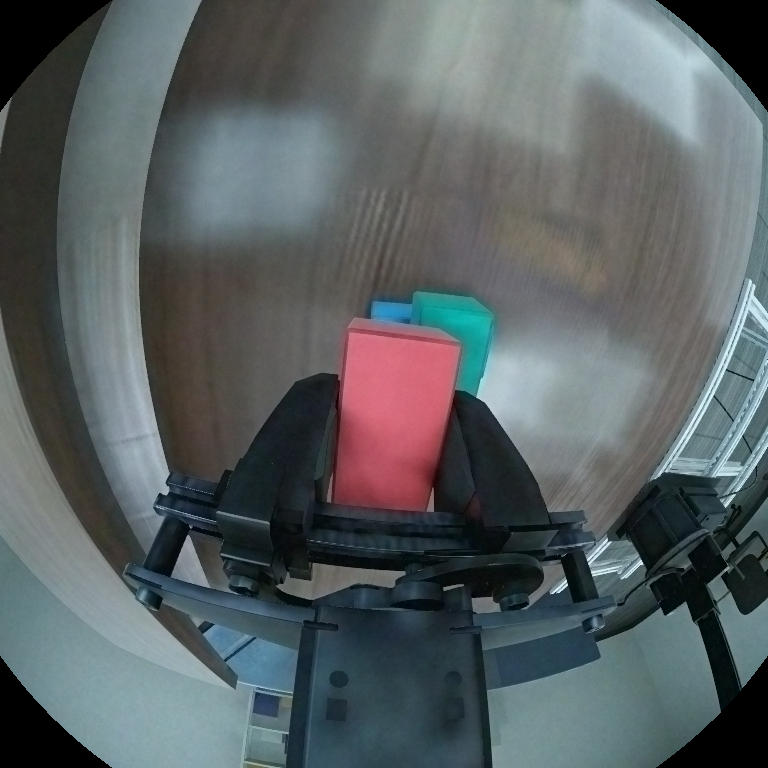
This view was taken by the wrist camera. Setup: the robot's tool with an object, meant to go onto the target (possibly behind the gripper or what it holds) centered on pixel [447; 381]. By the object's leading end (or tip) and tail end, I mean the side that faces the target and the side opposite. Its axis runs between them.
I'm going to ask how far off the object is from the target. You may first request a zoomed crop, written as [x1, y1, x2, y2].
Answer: [270, 160, 660, 550]
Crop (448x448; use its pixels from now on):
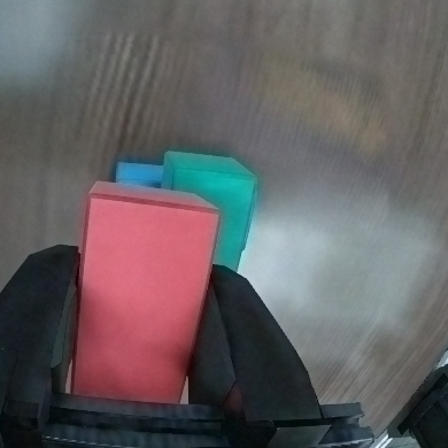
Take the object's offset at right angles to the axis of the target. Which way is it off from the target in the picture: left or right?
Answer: Left
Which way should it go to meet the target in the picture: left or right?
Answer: Right
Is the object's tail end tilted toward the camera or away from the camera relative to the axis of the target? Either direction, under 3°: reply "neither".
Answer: Toward
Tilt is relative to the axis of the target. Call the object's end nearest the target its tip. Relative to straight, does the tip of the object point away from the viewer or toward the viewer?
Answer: away
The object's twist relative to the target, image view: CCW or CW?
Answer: CW
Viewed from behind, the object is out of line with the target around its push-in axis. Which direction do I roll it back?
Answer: Counterclockwise
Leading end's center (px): [132, 286]
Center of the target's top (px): [203, 254]
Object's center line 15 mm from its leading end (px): [134, 307]
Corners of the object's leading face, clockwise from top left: [95, 180], [196, 194], [162, 374], [76, 365]
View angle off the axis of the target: 30°
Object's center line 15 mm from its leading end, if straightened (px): [134, 316]
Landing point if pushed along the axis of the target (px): [130, 255]
